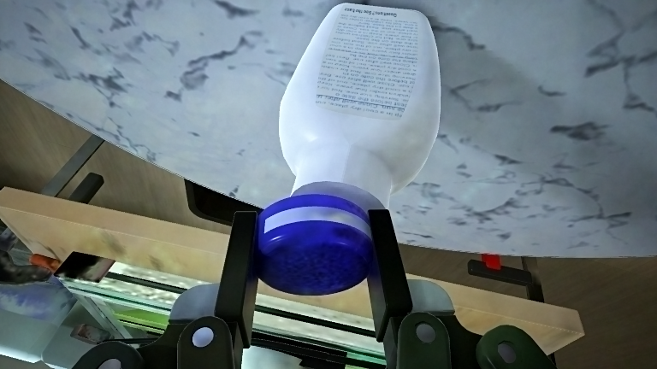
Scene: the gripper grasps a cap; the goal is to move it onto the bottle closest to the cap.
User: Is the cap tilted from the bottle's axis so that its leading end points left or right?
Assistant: Left
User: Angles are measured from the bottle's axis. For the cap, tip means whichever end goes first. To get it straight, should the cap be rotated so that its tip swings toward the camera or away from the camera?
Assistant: Toward the camera
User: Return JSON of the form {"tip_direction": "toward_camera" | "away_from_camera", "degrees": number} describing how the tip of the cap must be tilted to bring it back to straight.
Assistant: {"tip_direction": "toward_camera", "degrees": 3}
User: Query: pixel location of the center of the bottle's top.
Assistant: (337, 215)
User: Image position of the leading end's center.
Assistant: (313, 230)
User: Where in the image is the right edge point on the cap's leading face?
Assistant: (369, 232)
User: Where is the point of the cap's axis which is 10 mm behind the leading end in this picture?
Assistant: (313, 255)
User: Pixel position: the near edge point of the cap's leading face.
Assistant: (319, 192)
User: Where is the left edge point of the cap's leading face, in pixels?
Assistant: (254, 227)
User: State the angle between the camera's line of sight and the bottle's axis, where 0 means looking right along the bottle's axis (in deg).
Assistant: 54
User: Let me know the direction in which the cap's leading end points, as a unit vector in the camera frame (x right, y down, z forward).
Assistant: [-0.04, -0.74, 0.67]
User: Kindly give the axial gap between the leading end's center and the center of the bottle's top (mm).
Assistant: 8.2
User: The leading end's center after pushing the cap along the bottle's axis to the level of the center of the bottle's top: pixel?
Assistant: (317, 211)
